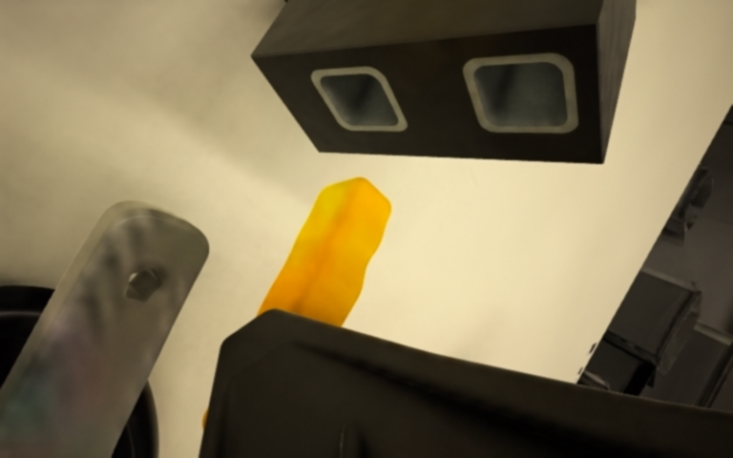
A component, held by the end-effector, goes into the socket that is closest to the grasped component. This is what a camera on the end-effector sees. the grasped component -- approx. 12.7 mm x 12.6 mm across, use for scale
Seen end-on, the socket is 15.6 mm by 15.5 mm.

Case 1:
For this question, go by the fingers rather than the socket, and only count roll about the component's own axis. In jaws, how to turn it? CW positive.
+8°

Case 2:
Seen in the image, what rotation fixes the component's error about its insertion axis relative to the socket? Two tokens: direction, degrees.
clockwise 21

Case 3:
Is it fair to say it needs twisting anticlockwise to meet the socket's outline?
No

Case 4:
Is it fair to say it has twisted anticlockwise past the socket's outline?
Yes

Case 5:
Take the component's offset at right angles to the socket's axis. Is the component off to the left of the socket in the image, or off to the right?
It's off to the right.

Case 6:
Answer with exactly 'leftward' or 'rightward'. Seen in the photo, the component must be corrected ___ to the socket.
leftward
